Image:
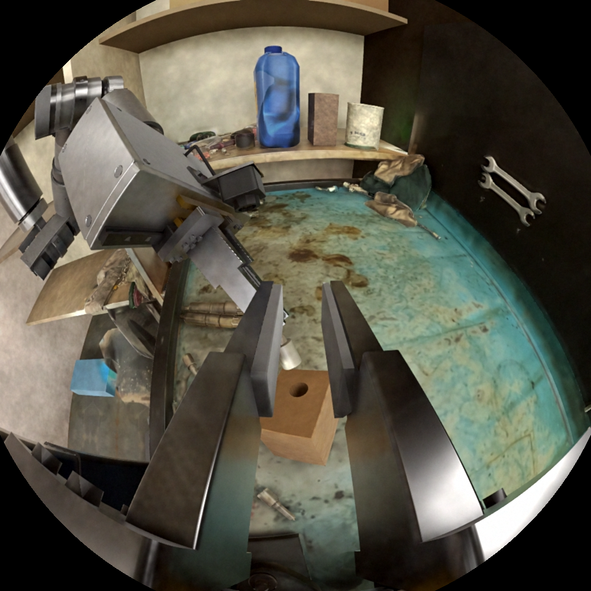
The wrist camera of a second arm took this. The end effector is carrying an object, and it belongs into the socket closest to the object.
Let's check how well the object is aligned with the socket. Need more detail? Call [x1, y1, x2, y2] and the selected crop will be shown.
[250, 330, 350, 430]
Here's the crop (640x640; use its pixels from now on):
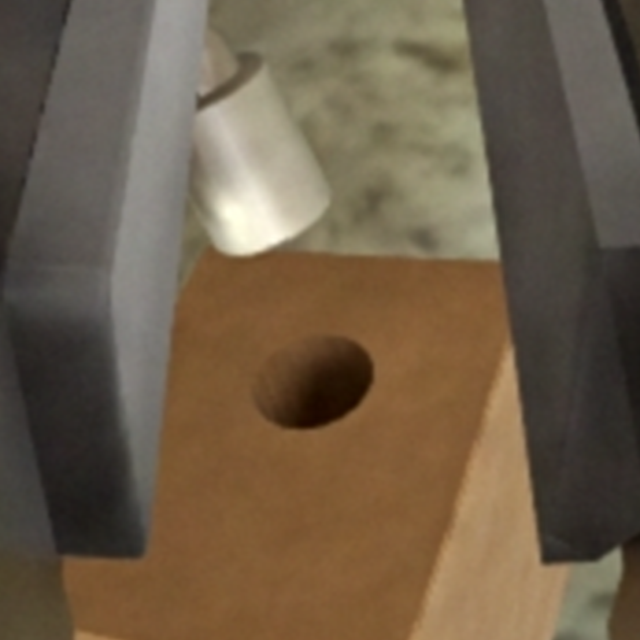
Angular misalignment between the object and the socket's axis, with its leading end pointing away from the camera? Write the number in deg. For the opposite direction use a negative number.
-18
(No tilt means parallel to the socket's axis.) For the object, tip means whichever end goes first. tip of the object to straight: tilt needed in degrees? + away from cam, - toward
+18°
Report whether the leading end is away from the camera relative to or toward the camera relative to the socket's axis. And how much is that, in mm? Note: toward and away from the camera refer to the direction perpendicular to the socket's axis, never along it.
1 mm away
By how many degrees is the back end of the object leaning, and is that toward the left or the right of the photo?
6°, toward the left.
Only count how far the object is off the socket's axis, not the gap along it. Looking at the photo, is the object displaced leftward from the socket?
No
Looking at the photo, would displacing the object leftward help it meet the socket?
Yes
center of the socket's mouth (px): [312, 381]
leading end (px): [274, 219]
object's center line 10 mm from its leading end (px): [233, 141]
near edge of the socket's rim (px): [330, 424]
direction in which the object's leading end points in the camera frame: [0.42, 0.90, 0.13]
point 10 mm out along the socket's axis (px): [289, 326]
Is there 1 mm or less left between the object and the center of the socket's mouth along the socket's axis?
no
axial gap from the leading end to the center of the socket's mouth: 25 mm
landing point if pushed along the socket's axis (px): [333, 367]
